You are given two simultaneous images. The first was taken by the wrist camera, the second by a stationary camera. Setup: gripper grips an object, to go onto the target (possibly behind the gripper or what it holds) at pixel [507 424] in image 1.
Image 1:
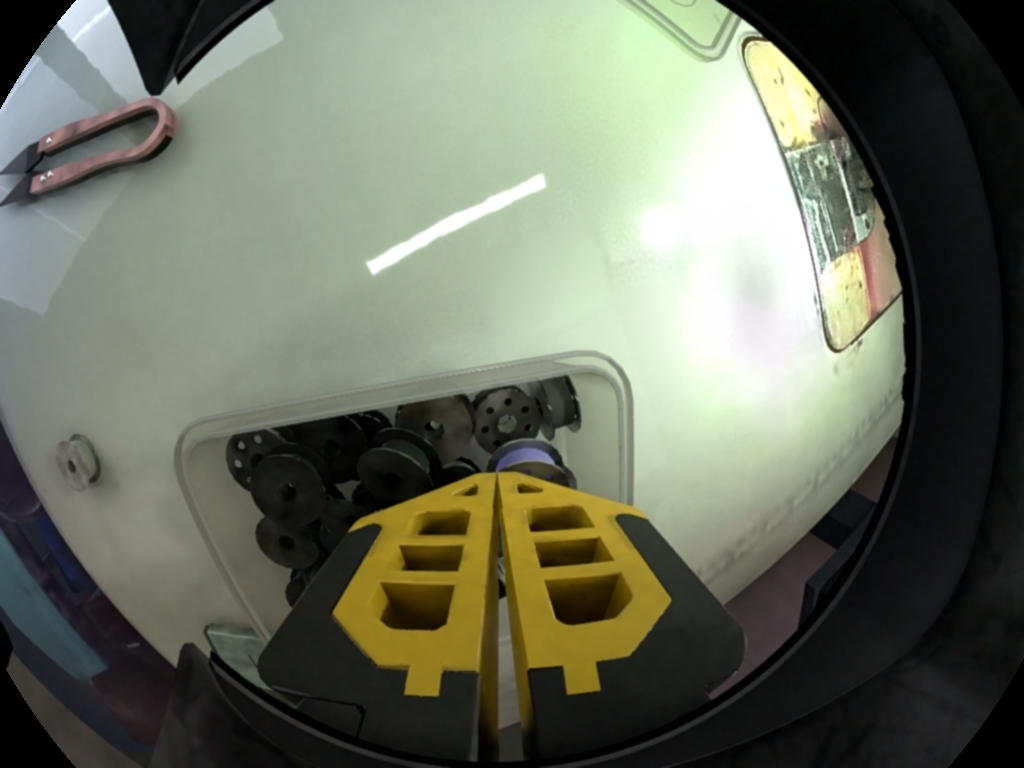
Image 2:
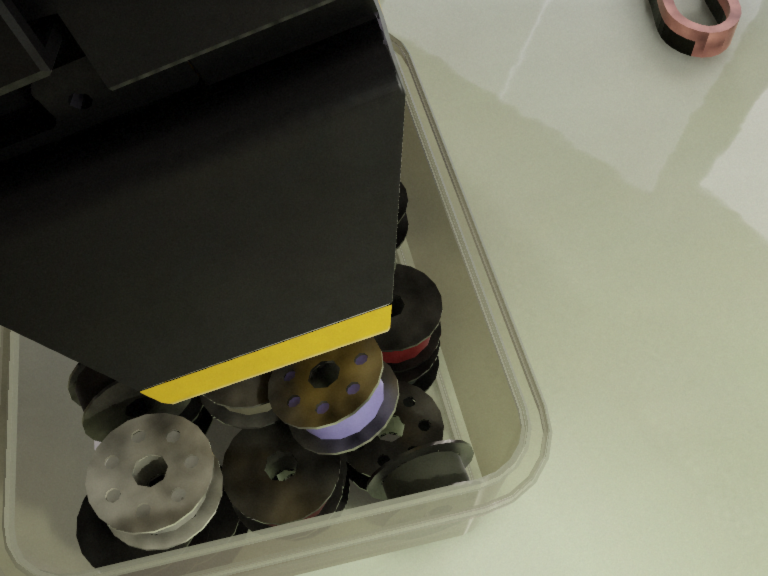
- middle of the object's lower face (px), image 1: [525, 468]
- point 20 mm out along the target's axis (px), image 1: [526, 449]
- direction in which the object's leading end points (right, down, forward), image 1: [-0.08, -0.50, 0.86]
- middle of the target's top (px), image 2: [389, 427]
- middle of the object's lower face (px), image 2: [343, 402]
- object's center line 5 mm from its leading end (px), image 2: [332, 386]
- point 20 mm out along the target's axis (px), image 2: [387, 376]
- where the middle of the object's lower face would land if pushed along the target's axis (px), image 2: [348, 438]
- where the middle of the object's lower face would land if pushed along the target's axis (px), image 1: [511, 448]

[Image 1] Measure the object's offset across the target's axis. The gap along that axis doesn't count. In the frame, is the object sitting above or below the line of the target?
Below

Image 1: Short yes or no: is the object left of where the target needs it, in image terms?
No

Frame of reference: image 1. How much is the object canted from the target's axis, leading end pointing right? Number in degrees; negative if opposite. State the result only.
9

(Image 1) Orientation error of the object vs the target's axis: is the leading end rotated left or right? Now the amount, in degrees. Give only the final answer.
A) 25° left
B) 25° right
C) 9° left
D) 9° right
D

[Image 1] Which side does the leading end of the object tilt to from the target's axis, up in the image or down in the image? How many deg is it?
up, 17°

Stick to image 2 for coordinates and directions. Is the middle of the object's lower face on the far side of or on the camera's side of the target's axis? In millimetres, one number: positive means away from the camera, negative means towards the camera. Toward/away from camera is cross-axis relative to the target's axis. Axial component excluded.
-1

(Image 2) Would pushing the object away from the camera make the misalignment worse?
No

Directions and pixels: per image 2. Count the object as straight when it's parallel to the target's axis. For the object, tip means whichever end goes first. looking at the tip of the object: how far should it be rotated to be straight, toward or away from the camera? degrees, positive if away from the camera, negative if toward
+9°

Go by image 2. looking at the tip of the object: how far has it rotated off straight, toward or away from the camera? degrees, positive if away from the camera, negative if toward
-9°
